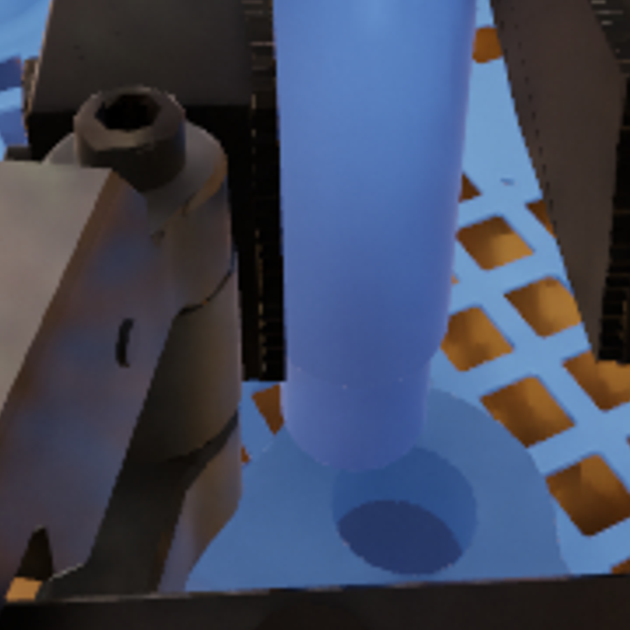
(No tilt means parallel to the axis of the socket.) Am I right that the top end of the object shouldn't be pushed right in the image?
No

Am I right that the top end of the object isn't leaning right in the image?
Yes

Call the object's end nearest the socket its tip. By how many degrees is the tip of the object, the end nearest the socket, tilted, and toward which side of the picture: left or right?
2.8° to the right

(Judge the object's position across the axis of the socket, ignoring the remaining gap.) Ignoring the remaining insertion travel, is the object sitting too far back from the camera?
Yes.

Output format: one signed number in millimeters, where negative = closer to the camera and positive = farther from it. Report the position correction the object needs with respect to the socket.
-1.8

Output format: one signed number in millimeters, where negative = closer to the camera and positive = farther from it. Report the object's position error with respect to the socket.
1.8

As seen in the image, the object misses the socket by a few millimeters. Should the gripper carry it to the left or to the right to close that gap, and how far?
To the right, 7.8 mm

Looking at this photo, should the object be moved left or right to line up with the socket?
It should be moved right.

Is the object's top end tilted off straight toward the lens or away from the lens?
Toward the lens, 5.8 degrees.
